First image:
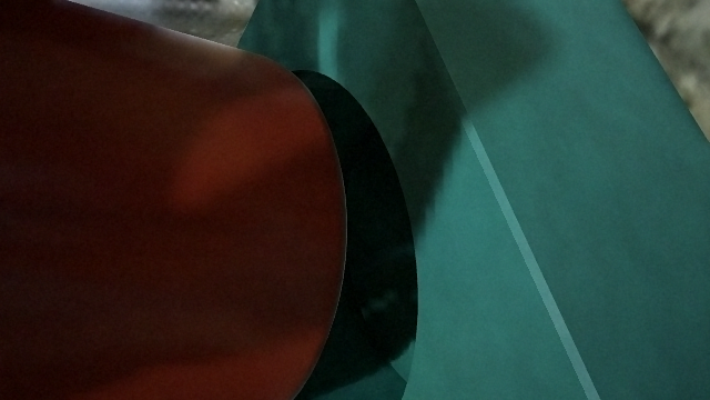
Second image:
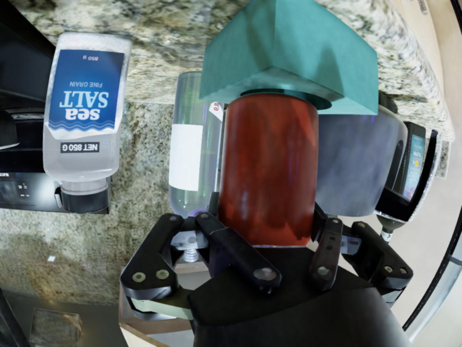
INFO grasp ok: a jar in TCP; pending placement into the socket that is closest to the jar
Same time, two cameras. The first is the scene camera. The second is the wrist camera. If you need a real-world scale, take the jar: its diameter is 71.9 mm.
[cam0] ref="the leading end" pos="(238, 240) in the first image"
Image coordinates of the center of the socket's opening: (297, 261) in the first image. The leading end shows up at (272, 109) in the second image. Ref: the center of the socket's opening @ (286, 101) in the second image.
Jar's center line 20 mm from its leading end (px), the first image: (141, 235)
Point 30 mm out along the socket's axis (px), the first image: (140, 282)
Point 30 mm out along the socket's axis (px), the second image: (282, 138)
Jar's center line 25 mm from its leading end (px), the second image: (271, 140)
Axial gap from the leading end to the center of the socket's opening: 8.0 mm
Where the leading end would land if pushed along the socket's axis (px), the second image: (273, 99)
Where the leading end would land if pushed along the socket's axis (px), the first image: (274, 236)

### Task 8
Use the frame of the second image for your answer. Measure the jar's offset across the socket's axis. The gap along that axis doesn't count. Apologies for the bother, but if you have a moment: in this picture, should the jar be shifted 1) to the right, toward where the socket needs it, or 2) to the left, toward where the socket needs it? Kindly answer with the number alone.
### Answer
1

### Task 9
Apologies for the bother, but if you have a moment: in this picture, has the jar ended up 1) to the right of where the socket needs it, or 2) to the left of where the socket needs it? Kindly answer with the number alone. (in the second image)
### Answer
2

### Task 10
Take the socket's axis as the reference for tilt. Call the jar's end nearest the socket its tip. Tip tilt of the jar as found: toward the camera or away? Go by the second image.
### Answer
As found, the tip is tilted 11.2° away from the camera.

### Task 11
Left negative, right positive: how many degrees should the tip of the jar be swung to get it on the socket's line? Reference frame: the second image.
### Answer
3.6°

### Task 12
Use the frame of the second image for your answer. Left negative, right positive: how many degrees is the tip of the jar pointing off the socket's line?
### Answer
-3.6°
